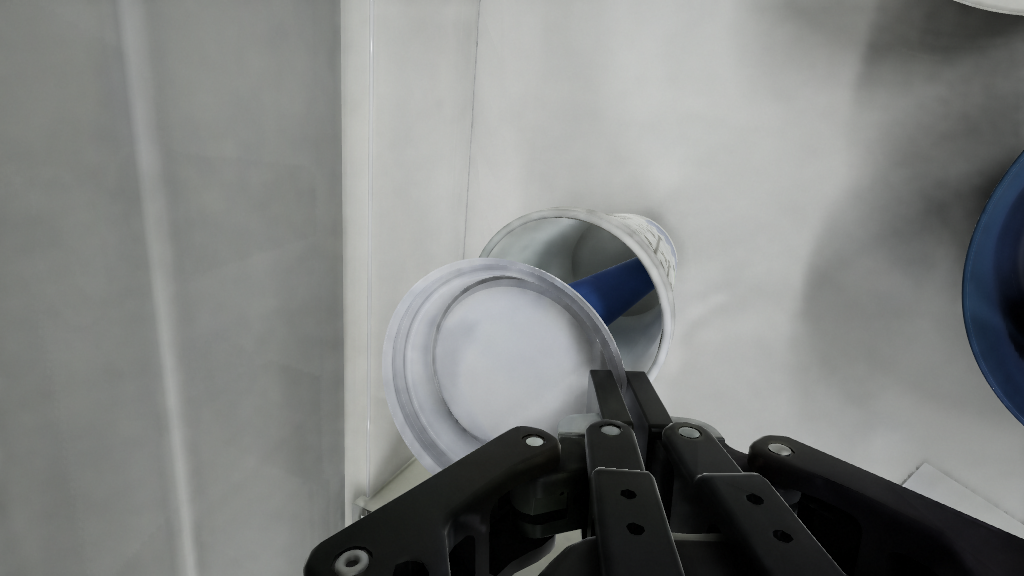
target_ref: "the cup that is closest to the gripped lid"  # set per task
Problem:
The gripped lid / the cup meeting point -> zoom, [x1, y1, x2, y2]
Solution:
[270, 60, 750, 540]
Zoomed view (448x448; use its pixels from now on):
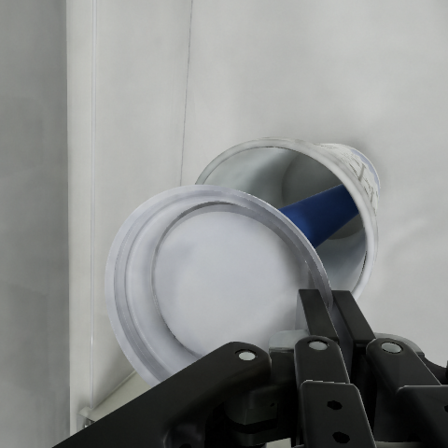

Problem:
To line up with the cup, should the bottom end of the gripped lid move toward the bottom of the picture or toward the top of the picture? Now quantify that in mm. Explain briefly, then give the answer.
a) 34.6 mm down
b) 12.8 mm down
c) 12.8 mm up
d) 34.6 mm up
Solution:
Leading end at (229, 289), cup at (271, 238)
Gap along the axis ≈ 32.9 mm
Pushed straight in, it lands at (259, 263)
Its miss has a component of 26.5 px toward the bottom of the picture
Scale that way ≈ 2.07 px/mm
Offset = 26.5 / 2.07 = 12.8 mm
So: c

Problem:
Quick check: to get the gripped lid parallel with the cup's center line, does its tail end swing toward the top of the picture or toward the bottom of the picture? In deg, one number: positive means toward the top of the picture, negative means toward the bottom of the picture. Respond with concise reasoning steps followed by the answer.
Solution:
Leading end at (229, 289)
20 mm back along its center line: (209, 308)
If it were straight, that would be at (206, 310)
The difference has a component of 2.1 px toward the top of the picture
At about 2.5 px/mm, that's 2.1 / 2.5 = 0.8 mm
Its tail end leans asin(0.8 / 20) = 2° that way, so its leading end points toward the bottom of the picture
So: -2

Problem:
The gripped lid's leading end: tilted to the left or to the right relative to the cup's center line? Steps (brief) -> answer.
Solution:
Leading end at (229, 289)
20 mm back along its center line: (209, 308)
If it were straight, that would be at (206, 310)
The difference has a component of 2.7 px to the right
At about 2.48 px/mm, that's 2.7 / 2.48 = 1.1 mm
Its tail end leans asin(1.1 / 20) = 3° that way, so its leading end points to the left
So: Left

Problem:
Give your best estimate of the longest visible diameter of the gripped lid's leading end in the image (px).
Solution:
184 px

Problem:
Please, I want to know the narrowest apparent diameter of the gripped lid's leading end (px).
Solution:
159 px

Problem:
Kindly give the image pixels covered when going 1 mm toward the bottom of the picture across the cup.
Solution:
2.1
